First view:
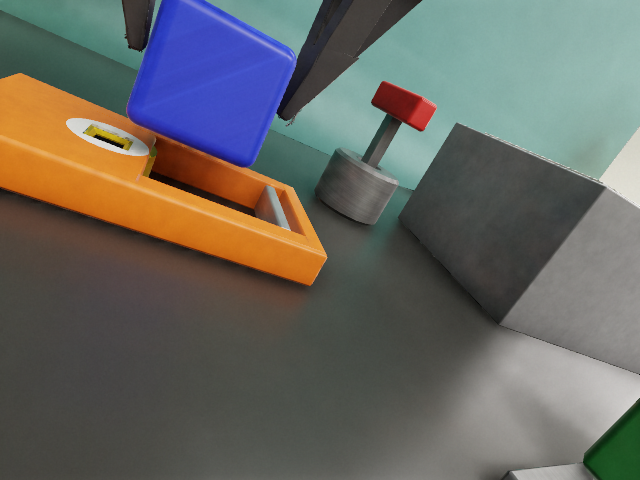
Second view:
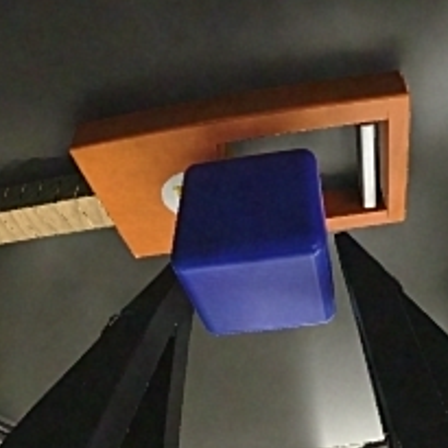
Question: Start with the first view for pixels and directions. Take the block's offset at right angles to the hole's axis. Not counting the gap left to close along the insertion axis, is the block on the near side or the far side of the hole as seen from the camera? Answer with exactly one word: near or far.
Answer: far
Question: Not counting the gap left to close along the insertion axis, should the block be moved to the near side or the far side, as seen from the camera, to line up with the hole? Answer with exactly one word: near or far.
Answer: near
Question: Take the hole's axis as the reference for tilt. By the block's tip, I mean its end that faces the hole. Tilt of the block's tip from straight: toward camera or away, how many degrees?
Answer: Toward, 4°
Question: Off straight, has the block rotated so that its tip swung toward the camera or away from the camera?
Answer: Toward the camera
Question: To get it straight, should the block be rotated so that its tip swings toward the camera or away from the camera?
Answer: Away from the camera
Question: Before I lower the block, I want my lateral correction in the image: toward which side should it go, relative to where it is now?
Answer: The right.
